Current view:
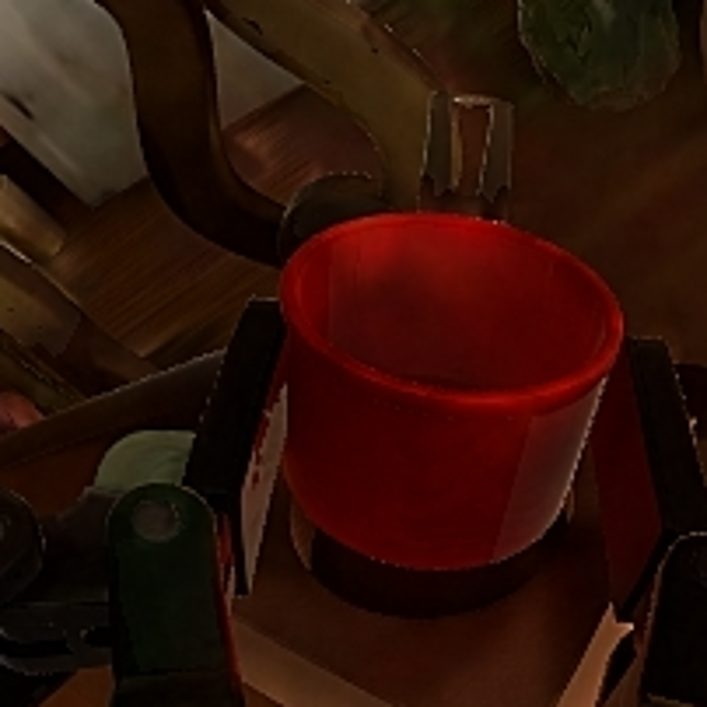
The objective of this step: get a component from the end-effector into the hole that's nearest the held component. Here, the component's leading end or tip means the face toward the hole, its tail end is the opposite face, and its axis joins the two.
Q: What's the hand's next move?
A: Tilt the component's tail end 14.4° left and 3.7° towards the camera, pivoting on its leading end. Shift the component 1 mm towards the camera. Then slide it straight in.

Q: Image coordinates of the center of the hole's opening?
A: (429, 496)

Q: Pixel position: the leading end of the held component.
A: (425, 462)

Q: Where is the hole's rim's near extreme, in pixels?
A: (453, 616)

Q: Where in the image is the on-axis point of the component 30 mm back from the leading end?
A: (449, 320)

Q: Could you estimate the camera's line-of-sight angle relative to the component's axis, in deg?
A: 46.6°

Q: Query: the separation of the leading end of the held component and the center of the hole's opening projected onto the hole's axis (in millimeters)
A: 8 mm

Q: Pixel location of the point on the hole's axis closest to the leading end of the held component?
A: (424, 469)

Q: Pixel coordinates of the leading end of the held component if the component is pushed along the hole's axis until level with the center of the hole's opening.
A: (431, 490)

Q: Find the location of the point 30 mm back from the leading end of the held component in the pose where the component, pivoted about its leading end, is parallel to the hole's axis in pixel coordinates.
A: (401, 332)
